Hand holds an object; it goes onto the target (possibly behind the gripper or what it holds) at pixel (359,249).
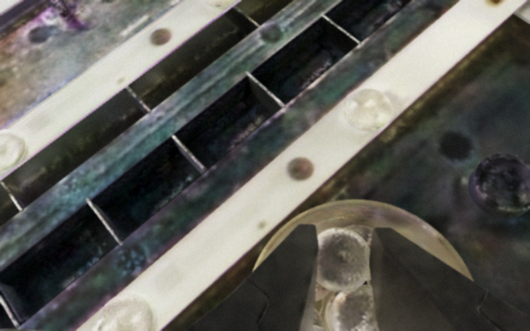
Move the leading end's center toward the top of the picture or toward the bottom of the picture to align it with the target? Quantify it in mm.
up, 5 mm
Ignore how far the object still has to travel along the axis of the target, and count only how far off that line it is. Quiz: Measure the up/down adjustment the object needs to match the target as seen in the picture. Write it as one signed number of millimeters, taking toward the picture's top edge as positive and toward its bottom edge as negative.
+5 mm
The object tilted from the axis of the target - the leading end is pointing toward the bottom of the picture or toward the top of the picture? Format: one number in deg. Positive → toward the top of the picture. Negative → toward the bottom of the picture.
+3.8
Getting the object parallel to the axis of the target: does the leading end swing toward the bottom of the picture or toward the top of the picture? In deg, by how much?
down, 3.8°
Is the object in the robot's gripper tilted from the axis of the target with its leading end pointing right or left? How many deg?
left, 4.1°
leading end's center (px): (339, 259)
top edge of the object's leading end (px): (337, 228)
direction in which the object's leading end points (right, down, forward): [0.02, 0.36, 0.93]
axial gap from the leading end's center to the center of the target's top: 8 mm
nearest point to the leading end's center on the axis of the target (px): (362, 240)
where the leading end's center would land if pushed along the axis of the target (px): (337, 267)
